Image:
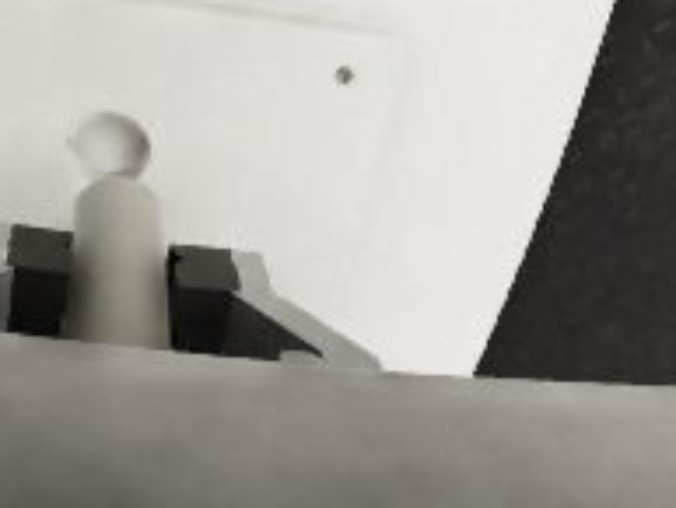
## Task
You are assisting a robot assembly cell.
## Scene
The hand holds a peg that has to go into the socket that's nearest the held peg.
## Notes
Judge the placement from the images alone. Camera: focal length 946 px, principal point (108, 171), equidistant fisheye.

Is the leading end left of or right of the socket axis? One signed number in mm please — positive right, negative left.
3

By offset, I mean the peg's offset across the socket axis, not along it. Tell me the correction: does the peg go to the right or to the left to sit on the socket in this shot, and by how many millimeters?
To the left, 3 millimeters

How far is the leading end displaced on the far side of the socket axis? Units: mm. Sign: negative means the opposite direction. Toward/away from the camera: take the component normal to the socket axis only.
-3

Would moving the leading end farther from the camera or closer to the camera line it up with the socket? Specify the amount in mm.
Farther, 3 mm

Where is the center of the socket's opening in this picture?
(107, 151)

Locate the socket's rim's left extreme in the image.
(65, 148)

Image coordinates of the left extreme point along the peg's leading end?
(71, 212)

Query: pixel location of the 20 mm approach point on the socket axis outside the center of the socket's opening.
(104, 202)

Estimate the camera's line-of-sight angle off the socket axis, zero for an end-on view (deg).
28.7 degrees

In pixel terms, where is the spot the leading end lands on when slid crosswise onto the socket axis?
(102, 229)

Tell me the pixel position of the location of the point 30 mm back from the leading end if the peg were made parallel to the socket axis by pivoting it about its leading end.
(112, 321)

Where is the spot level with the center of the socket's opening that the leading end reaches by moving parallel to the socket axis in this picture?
(121, 137)
